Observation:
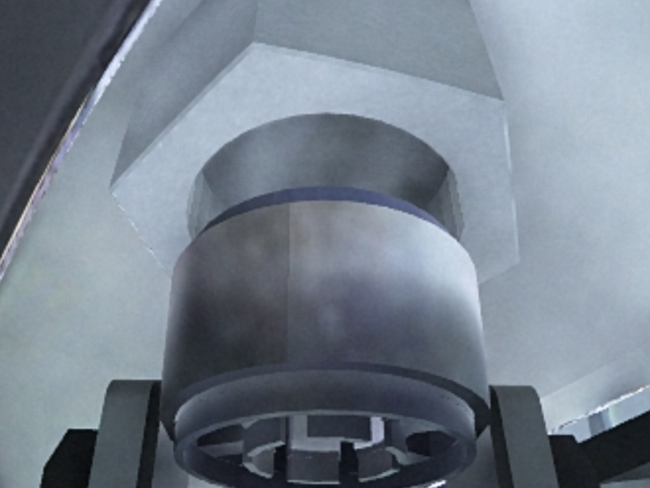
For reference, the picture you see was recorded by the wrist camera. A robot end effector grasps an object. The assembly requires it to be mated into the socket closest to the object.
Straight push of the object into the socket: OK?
No. Swing the object's rear end 8.8 deg nearer to the camera, pivoting on its leading end. Move the object 4.1 mm further from the camera. Then guide it straight in.
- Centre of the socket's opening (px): [325, 225]
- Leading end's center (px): [324, 270]
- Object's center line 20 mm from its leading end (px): [324, 427]
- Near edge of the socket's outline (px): [325, 112]
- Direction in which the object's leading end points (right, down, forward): [0.00, -0.94, 0.34]
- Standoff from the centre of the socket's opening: 11.7 mm
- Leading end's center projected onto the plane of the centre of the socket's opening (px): [323, 203]
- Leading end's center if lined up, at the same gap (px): [326, 291]
